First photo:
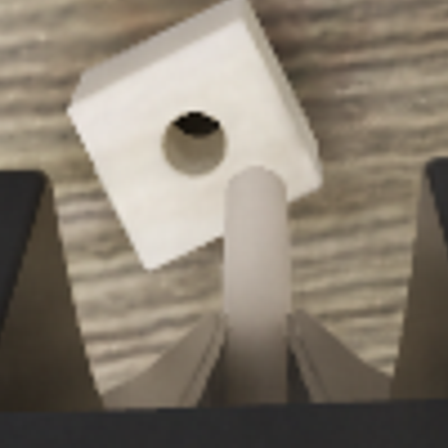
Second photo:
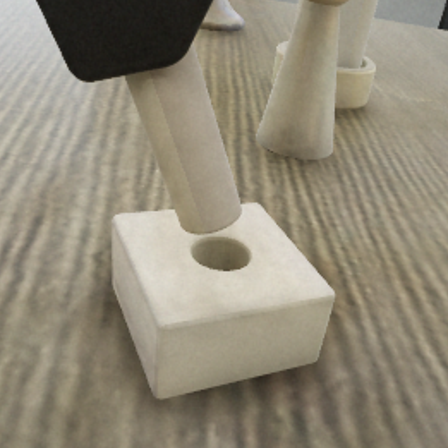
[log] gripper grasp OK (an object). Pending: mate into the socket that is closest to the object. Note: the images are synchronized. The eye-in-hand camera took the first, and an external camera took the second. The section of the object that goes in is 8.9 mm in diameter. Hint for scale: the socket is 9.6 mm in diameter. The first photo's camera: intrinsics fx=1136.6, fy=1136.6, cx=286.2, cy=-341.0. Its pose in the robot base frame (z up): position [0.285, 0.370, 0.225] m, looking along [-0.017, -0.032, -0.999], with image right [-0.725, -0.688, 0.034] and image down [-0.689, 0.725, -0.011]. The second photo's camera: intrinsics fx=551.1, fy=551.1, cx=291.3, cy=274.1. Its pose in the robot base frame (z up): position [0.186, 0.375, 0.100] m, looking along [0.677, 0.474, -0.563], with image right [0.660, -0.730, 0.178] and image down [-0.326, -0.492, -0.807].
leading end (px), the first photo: (256, 188)
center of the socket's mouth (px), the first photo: (195, 145)
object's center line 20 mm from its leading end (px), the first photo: (255, 313)
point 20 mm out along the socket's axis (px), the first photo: (188, 206)
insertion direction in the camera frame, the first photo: [-0.03, 0.01, 1.00]
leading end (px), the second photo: (212, 219)
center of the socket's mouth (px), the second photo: (221, 251)
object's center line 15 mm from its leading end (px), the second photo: (178, 115)
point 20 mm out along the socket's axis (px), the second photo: (236, 136)
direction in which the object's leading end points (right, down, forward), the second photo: [0.20, 0.80, 0.56]
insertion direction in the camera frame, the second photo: [-0.18, 0.81, 0.56]
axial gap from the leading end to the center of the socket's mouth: 11.1 mm
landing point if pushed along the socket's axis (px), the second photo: (205, 283)
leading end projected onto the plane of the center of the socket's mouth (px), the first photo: (255, 155)
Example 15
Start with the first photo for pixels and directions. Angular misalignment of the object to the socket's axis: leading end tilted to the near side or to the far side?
near side
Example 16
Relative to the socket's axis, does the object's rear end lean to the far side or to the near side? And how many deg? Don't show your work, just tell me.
22° to the far side
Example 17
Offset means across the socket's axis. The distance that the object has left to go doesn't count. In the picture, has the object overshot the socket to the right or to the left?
It has overshot to the right.
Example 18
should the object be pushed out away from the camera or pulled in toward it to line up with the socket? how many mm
pulled in toward the camera, 1.3 mm
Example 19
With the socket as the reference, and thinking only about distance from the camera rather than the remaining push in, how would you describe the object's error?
Further from the camera than the target
